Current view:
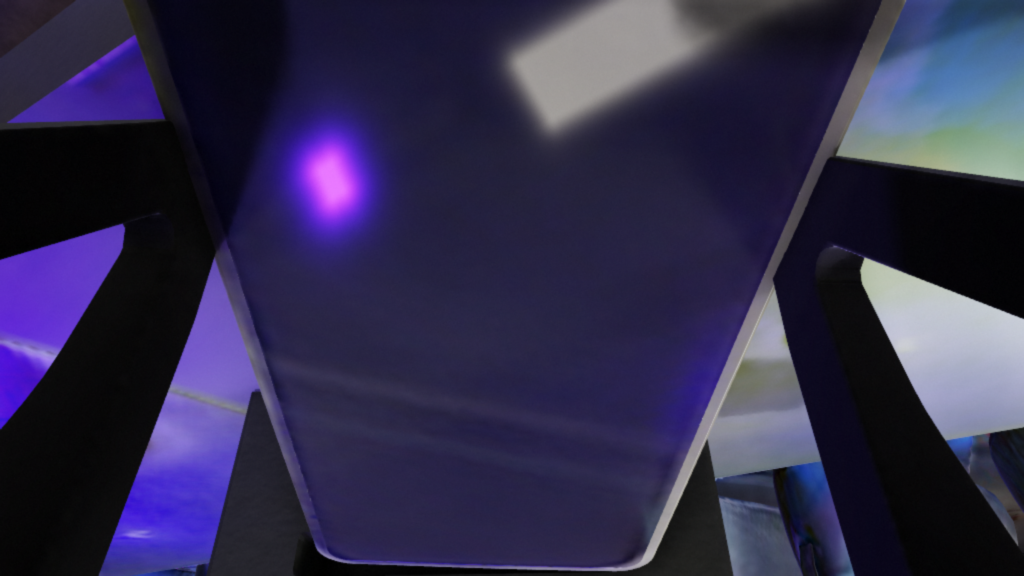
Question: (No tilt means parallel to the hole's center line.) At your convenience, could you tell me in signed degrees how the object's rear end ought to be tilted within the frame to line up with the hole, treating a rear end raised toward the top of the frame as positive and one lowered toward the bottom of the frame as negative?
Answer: -12°
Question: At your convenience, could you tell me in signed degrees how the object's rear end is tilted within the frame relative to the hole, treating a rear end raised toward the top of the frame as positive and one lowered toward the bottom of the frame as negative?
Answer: +12°
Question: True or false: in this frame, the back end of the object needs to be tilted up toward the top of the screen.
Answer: False
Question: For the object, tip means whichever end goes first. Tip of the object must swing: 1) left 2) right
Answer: 2
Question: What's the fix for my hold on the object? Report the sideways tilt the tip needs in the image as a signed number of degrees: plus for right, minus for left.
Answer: 5°
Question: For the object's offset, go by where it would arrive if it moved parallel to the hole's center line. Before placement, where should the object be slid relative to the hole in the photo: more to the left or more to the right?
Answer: It should be slid more to the left.
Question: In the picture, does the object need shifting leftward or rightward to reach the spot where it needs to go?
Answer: It needs shifting leftward.
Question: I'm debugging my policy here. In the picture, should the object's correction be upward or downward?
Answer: Upward
